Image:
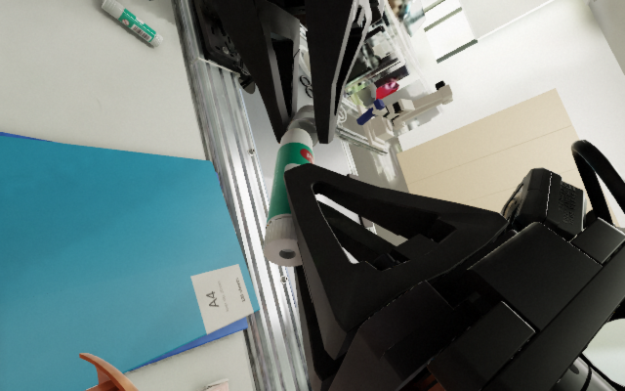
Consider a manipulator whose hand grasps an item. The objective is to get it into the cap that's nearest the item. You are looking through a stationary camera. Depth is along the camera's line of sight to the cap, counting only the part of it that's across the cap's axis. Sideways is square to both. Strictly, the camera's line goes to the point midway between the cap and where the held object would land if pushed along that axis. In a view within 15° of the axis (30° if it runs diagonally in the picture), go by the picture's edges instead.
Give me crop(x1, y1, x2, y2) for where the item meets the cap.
crop(250, 70, 350, 170)
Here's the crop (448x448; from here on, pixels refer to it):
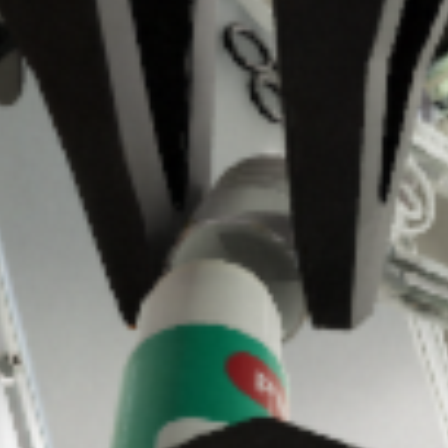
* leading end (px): (211, 311)
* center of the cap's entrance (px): (237, 286)
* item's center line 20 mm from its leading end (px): (202, 414)
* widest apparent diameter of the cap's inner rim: 139 px
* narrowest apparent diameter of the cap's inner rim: 117 px
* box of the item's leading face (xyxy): [147, 256, 275, 363]
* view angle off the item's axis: 35°
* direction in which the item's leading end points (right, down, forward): [0.01, -0.70, 0.71]
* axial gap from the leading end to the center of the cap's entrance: 9.9 mm
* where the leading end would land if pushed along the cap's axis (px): (234, 274)
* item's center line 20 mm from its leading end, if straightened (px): (158, 396)
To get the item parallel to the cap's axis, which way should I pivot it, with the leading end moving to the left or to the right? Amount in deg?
right, 15°
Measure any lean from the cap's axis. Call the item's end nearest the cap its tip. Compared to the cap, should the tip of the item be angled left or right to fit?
Right.
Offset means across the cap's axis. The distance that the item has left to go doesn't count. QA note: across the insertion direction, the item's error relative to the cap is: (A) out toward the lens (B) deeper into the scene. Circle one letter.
A
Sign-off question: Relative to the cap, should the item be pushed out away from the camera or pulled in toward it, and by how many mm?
Out away from the camera, 1.3 mm
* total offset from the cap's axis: 1.8 mm
